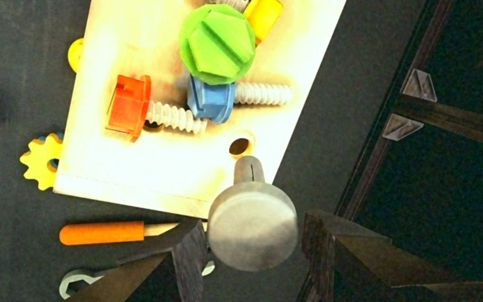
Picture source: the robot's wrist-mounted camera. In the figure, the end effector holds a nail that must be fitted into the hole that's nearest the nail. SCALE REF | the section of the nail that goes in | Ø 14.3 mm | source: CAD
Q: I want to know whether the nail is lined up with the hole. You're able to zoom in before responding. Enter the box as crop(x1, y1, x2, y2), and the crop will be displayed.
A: crop(160, 90, 320, 250)
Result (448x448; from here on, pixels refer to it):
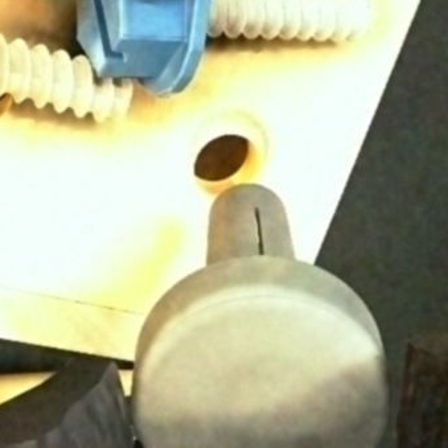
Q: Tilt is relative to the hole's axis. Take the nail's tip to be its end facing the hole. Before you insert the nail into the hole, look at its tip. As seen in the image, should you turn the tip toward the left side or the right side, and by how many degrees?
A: The left side, 13.2 degrees
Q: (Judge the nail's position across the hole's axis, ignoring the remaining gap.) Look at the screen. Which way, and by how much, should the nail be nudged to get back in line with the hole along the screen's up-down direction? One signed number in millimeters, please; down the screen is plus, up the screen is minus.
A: +4.7 mm
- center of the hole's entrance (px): [228, 167]
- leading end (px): [247, 218]
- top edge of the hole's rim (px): [228, 134]
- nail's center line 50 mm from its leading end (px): [260, 385]
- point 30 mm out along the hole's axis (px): [266, 223]
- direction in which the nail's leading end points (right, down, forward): [-0.01, -0.38, 0.93]
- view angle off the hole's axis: 25.1°
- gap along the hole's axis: 36.9 mm
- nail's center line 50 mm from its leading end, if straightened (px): [349, 373]
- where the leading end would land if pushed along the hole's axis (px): [203, 150]
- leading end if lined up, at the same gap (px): [276, 238]
